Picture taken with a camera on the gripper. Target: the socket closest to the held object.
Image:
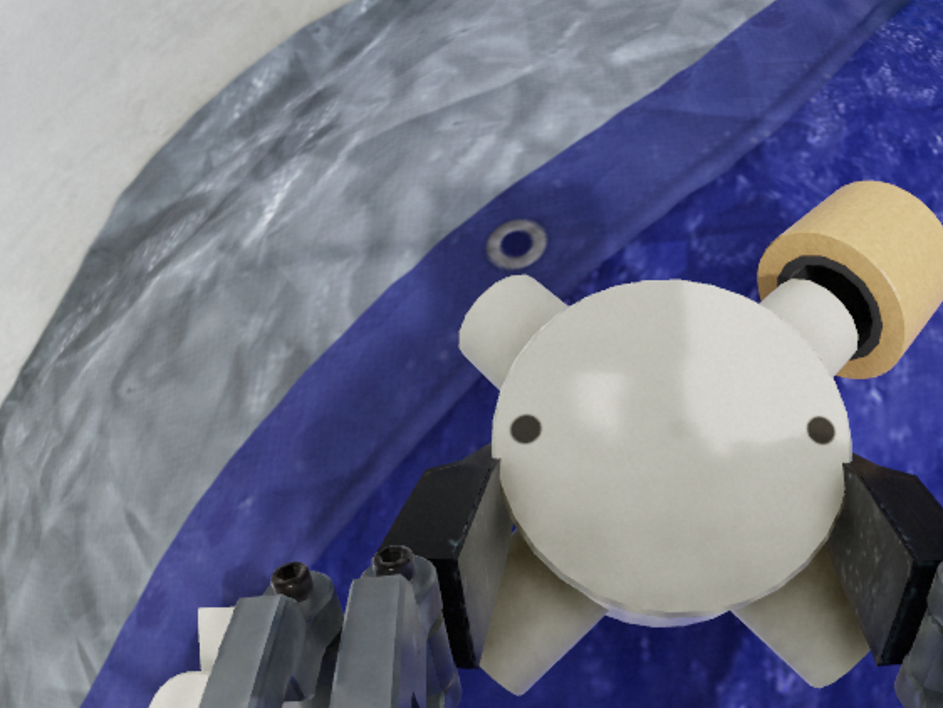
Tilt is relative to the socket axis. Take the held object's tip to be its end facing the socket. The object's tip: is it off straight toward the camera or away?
Toward, by 7°.
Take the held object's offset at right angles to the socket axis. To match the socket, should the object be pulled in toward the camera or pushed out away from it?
Pushed out
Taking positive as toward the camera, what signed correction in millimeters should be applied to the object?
-1.6 mm
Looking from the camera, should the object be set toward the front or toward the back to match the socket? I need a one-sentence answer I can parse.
It should be set toward the back.
